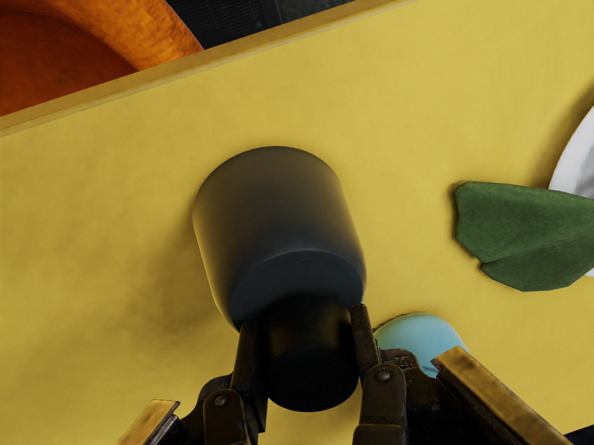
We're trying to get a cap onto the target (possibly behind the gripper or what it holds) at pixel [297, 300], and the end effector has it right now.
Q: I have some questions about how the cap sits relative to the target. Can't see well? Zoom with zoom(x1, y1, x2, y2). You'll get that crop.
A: zoom(170, 155, 460, 445)
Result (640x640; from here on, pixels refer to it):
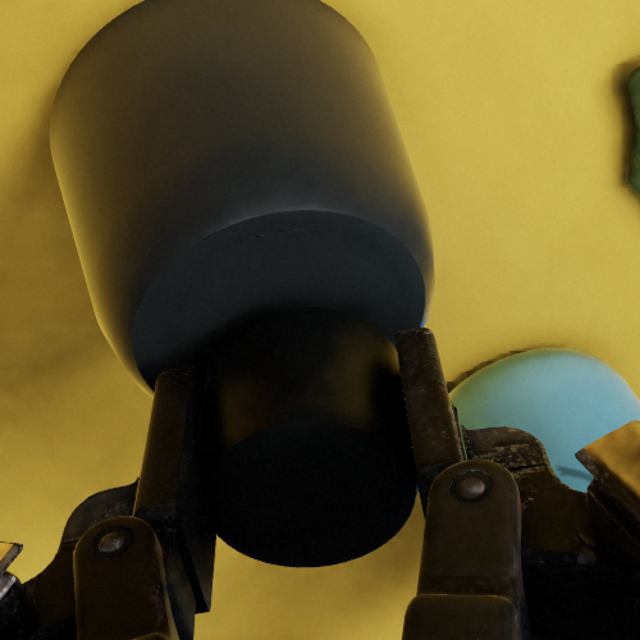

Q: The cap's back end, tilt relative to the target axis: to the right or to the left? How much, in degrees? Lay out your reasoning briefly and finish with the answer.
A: Leading end at [304, 383]
20 mm back along its center line: [309, 467]
If it were straight, that would be at [329, 469]
The difference has a component of 18.4 px to the left
At about 5.82 px/mm, that's 18.4 / 5.82 = 3.2 mm
Its back end leans asin(3.2 / 20) = 9° that way, so its leading end points to the right
So: left, 9°

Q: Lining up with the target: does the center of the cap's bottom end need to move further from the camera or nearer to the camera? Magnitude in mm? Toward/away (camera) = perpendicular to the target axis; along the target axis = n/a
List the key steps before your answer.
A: Leading end at [304, 383], target at [280, 321]
Gap along the axis ≈ 6.3 mm
Pushed straight on, it lands at [297, 359]
Its miss has a component of 41.1 px further from the camera
Scale that way ≈ 3.68 px/mm
Offset = 41.1 / 3.68 = 11.2 mm
So: nearer, 11.2 mm

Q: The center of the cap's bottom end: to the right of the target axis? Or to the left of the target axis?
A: right

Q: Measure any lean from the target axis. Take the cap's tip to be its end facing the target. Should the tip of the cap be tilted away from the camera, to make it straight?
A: No

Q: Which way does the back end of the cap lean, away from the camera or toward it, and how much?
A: Toward the camera, 5 degrees.

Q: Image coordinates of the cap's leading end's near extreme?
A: [284, 308]

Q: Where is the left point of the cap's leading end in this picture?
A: [208, 400]

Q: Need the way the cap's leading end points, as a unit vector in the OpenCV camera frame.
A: [-0.02, -0.51, 0.86]

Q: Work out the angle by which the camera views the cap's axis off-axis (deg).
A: 44°

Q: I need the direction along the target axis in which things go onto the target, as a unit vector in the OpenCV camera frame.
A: [-0.20, -0.55, 0.81]

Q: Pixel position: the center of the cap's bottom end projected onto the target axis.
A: [287, 345]
